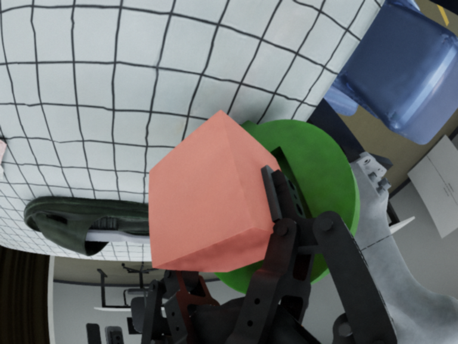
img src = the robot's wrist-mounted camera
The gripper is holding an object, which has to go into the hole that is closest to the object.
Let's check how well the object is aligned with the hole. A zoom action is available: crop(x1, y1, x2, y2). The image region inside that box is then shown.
crop(150, 94, 400, 344)
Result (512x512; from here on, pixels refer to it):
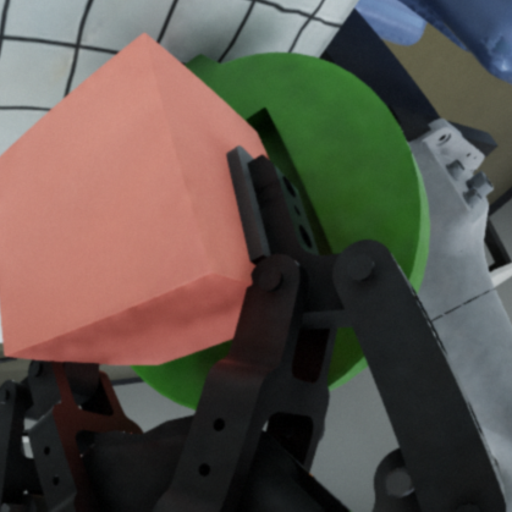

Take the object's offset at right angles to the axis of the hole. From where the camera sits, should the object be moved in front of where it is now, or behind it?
behind

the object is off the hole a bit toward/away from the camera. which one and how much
toward, 9.4 mm

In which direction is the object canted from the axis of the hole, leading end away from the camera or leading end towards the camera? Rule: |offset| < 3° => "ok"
ok

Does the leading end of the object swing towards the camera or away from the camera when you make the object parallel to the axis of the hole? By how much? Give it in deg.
1° towards

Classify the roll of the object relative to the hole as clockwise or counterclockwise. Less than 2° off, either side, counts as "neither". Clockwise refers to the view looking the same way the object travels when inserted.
neither
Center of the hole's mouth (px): (223, 219)
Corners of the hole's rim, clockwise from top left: (143, 188), (266, 105), (336, 261), (176, 334)
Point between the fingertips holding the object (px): (156, 222)
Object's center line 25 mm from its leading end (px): (169, 235)
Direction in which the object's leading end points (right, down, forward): [0.62, 0.35, 0.70]

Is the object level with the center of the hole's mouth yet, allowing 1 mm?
No
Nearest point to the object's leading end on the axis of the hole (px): (204, 211)
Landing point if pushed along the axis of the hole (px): (229, 256)
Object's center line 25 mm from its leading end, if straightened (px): (167, 235)
